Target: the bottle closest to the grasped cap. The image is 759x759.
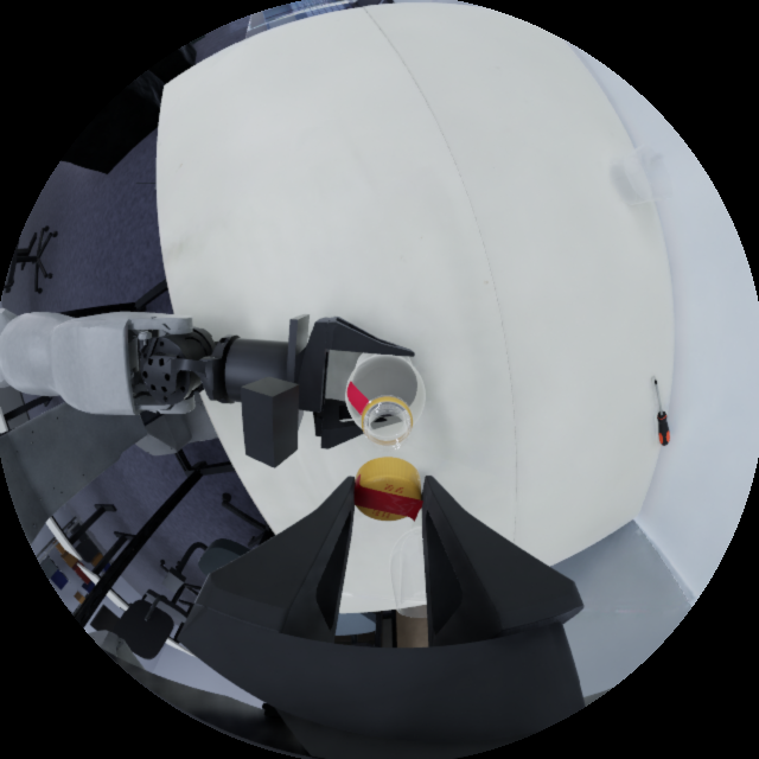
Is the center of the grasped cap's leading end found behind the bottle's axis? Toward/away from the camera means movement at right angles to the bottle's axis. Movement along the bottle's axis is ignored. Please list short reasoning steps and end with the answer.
Leading end at [387, 481], bottle at [387, 432]
Gap along the axis ≈ 33.3 mm
Pushed straight on, it lands at [386, 445]
Its miss has a component of 13.0 px away from the viewer
Scale that way ≈ 1.55 px/mm
Offset = 13.0 / 1.55 = 8.4 mm
So: Yes
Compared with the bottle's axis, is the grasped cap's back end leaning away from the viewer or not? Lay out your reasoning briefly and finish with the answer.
Leading end at [387, 481]
10 mm back along its center line: [387, 497]
If it were straight, that would be at [388, 495]
The difference has a component of 1.6 px away from the viewer
At about 1.7 px/mm, that's 1.6 / 1.7 = 0.9 mm
Its back end leans asin(0.9 / 10) = 5° that way, so its leading end points toward the viewer
So: Yes
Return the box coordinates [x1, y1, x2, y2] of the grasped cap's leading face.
[355, 456, 420, 502]
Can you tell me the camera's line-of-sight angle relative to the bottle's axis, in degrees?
28°
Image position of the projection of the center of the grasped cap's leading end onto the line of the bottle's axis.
[389, 467]
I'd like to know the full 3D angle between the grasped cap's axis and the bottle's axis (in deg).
6°
